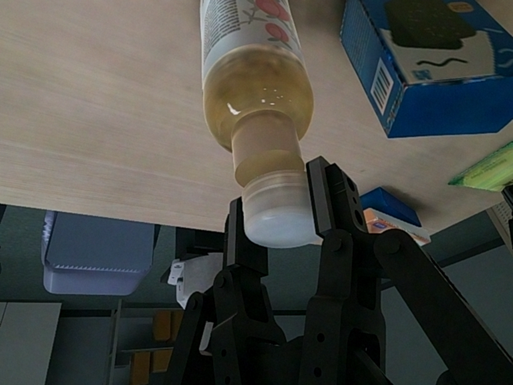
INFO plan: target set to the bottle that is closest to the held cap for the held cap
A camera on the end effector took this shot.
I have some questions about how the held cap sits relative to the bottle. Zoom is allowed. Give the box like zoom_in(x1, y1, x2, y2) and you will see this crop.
zoom_in(190, 110, 370, 290)
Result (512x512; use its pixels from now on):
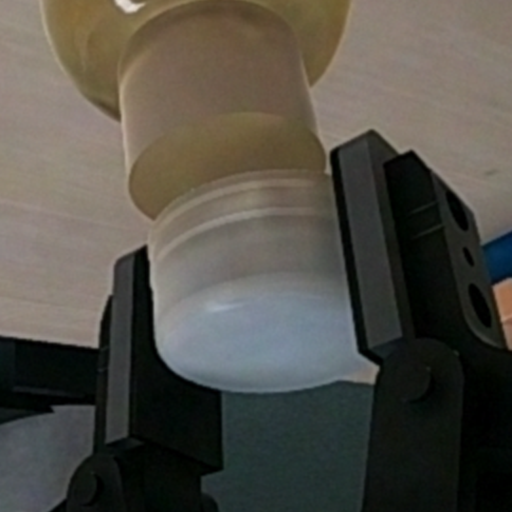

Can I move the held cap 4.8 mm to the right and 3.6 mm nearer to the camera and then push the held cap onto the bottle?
No. That move goes the wrong way. Tilt the held cap's back end 3.9° to the right, pivoting on its leading end. Move the held cap 4.8 mm to the left and 3.6 mm nearer to the camera. Then push it straight on.
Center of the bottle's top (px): [227, 178]
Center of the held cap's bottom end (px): [266, 238]
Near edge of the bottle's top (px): [214, 114]
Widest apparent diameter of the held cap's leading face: 240 px
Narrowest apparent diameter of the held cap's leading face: 125 px
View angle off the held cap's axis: 59.0°
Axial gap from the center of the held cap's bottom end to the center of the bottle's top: 11.5 mm
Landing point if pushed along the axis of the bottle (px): [256, 184]
